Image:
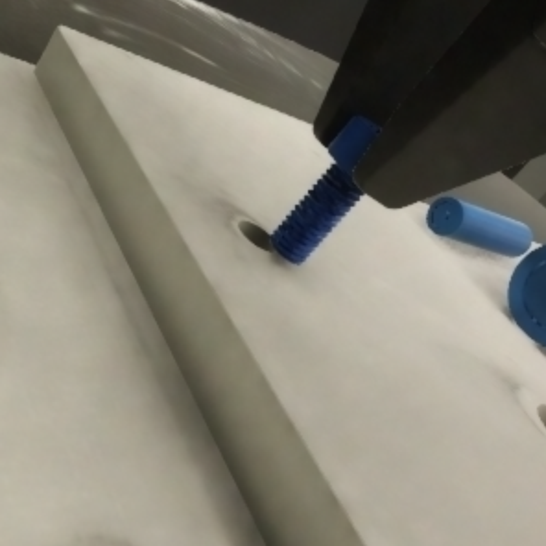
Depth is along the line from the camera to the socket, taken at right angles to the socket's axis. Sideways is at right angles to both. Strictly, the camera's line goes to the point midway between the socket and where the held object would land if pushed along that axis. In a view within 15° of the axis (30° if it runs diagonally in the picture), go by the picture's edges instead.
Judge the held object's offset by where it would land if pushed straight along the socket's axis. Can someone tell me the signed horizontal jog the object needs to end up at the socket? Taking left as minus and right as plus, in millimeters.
-5.7 mm

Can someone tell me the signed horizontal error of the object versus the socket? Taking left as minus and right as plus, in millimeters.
+5.7 mm

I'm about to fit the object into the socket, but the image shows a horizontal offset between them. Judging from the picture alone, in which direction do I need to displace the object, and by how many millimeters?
Left, 5.7 mm.

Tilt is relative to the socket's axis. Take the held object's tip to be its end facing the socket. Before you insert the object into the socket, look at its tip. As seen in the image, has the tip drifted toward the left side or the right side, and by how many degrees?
The left side, 2 degrees

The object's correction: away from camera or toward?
Away from the camera.
